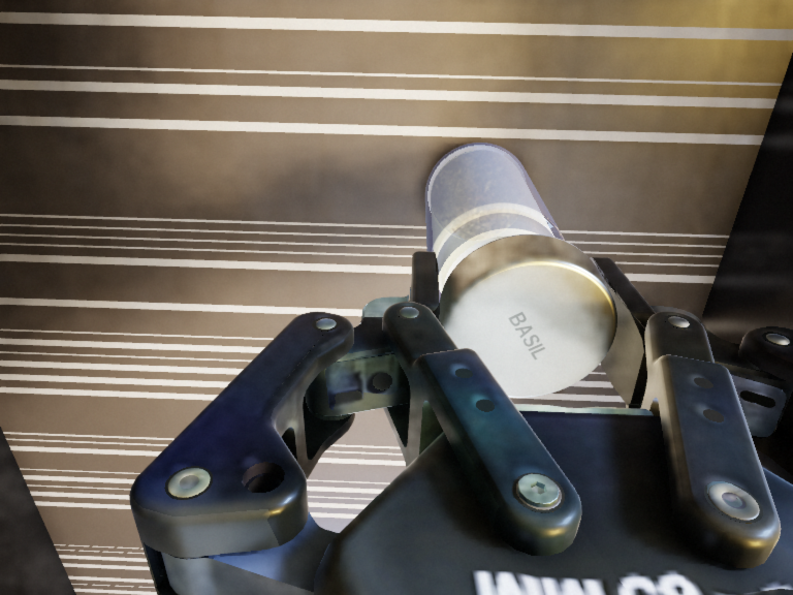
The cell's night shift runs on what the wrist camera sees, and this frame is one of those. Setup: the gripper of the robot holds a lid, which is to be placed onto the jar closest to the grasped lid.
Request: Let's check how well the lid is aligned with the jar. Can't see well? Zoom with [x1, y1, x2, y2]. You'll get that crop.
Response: [410, 120, 670, 380]
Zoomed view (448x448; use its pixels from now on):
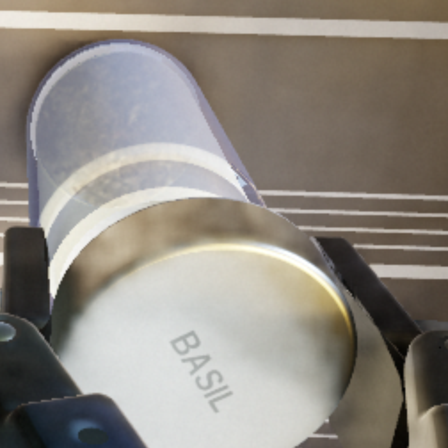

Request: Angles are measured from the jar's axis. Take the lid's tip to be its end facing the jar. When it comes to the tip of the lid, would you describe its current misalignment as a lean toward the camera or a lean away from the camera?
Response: Toward

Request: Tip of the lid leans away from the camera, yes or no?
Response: No

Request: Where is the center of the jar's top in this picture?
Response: [152, 263]

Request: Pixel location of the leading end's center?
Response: [189, 319]

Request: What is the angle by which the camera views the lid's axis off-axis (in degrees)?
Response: 36.0

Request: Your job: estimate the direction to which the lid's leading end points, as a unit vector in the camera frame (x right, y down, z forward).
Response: [0.02, -0.55, 0.83]

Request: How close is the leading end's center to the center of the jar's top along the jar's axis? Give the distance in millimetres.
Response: 21.3 mm

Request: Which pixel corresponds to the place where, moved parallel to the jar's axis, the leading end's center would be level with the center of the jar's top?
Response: [170, 259]

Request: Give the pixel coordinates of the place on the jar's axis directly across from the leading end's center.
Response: [168, 323]
